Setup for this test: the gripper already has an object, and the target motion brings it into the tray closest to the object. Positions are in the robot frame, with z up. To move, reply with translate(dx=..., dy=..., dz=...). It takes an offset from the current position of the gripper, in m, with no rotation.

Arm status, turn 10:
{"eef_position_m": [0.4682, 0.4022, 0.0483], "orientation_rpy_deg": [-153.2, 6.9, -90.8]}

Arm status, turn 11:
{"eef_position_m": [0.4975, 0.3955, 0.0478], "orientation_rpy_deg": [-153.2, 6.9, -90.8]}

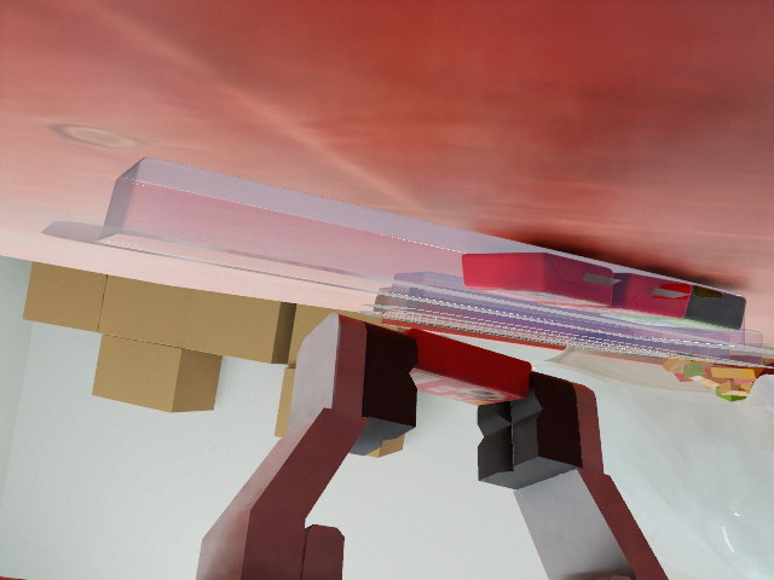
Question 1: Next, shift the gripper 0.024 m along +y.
translate(dx=0.0000, dy=0.0240, dz=0.0000)
